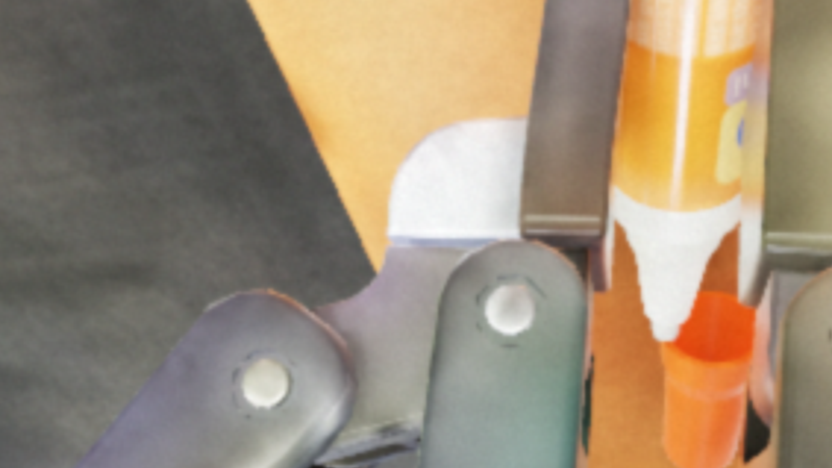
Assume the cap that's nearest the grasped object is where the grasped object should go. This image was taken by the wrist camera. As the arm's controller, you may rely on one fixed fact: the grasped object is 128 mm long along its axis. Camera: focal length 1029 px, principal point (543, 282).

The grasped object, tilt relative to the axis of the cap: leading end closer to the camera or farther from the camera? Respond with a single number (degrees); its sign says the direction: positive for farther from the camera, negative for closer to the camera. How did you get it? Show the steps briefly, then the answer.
If it were straight, the grasped object would be seen about 43° from end-on
It's seen about 42° from end-on
Its back end leans 43 - 42 = 1° closer to the camera, so its leading end points farther from the camera
Answer: +1
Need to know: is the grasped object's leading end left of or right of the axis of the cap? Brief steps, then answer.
Leading end at (665, 335), cap at (712, 327)
Gap along the axis ≈ 4.1 mm
Pushed straight in, it lands at (663, 355)
Its miss has a component of 46.3 px left
Scale that way ≈ 7.26 px/mm
Offset = 46.3 / 7.26 = 6.4 mm
Answer: left
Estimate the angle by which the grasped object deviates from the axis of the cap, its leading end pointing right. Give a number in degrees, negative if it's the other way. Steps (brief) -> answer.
Leading end at (665, 335)
30 mm back along its center line: (679, 159)
If it were straight, that would be at (676, 157)
The difference has a component of 2.9 px right
At about 8.82 px/mm, that's 2.9 / 8.82 = 0.3 mm
Its back end leans asin(0.3 / 30) = 1° that way, so its leading end points left
Answer: -1
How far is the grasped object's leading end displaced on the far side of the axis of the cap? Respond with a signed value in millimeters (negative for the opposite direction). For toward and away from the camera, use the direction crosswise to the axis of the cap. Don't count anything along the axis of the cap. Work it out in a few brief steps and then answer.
Leading end at (665, 335), cap at (712, 327)
Gap along the axis ≈ 4.1 mm
Pushed straight in, it lands at (663, 355)
Its miss has a component of 31.8 px closer to the camera
Scale that way ≈ 5.32 px/mm
Offset = 31.8 / 5.32 = 6.0 mm
Answer: -6.0
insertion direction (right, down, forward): [0.04, 0.71, 0.70]
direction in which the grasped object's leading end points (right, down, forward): [0.03, 0.70, 0.71]
